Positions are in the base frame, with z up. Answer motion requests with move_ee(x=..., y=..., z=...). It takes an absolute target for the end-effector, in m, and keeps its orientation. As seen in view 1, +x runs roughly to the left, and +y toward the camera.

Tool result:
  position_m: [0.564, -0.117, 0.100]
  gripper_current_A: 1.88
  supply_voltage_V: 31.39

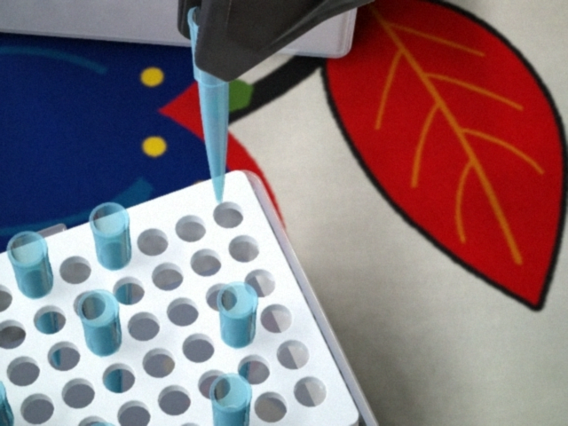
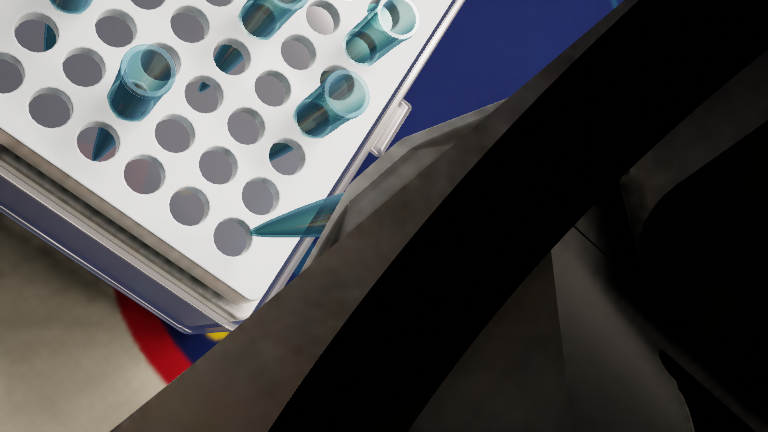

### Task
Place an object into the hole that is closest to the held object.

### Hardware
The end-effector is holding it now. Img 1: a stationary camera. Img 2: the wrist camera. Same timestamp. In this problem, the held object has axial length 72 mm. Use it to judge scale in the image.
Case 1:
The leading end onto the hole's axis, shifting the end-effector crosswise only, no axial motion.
move_ee(x=0.562, y=-0.116, z=0.100)

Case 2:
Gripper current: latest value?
1.88 A

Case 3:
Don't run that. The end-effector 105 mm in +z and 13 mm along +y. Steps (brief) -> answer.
Now at [0.564, -0.117, 0.100]
Move by [0.000, 0.013, 0.105]
x: 0.564 + 0.000 = 0.564
y: -0.117 + 0.013 = -0.104
z: 0.100 + 0.105 = 0.205
=> move_ee(x=0.564, y=-0.104, z=0.205)
